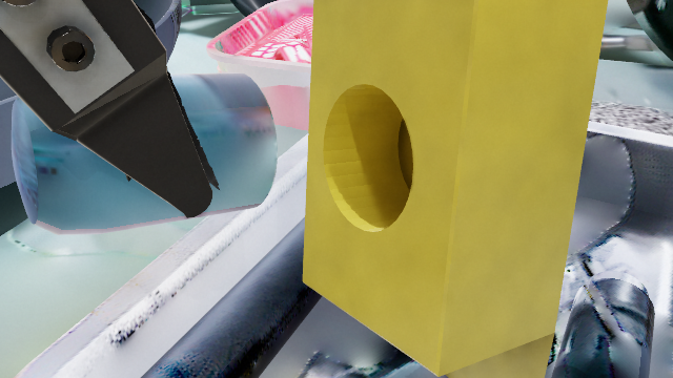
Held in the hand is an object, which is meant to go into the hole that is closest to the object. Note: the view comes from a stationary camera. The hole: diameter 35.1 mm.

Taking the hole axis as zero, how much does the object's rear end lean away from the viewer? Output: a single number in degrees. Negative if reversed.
-1
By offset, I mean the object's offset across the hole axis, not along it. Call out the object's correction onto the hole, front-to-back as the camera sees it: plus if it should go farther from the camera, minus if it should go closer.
-6.7 mm
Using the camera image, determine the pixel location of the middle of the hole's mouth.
(363, 158)
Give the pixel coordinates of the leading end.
(244, 141)
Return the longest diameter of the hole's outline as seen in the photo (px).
148 px
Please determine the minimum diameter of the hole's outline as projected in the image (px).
88 px
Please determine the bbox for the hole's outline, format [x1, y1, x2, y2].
[323, 84, 413, 231]
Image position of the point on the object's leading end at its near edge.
(278, 136)
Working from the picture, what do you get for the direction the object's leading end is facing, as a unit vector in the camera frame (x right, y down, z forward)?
[0.81, -0.13, 0.57]
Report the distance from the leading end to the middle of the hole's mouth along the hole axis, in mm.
27.4 mm
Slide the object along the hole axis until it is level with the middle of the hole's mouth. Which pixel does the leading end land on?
(345, 133)
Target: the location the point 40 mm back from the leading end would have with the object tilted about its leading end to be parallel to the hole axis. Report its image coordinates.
(49, 155)
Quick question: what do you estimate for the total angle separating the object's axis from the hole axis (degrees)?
2°
